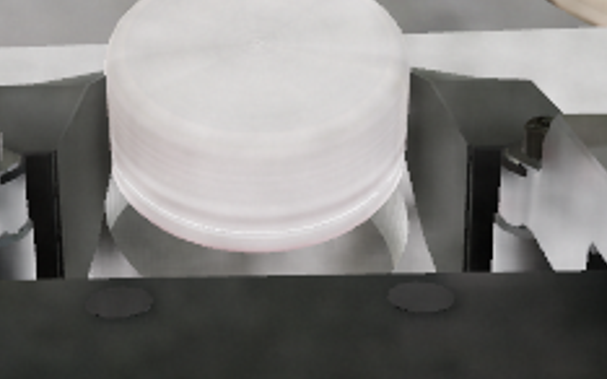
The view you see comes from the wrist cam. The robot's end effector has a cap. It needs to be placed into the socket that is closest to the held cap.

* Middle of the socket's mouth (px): x=257, y=204
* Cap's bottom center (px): x=257, y=143
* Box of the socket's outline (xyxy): [106, 110, 407, 320]
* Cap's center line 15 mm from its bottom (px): x=257, y=63
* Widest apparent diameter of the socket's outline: 303 px
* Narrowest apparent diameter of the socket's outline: 207 px
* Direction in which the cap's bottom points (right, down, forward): [0.00, 0.78, 0.62]
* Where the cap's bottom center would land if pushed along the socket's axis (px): x=253, y=176
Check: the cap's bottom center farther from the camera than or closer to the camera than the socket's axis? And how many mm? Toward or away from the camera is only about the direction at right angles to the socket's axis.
Farther, 5.8 mm
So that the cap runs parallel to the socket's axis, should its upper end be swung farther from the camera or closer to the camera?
Farther
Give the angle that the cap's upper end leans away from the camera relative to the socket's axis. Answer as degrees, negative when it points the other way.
-4
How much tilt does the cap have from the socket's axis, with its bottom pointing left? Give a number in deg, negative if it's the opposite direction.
-5
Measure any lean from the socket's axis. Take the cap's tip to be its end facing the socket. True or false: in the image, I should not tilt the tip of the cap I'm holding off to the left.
False
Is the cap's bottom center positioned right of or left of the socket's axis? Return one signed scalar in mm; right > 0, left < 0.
-1.2
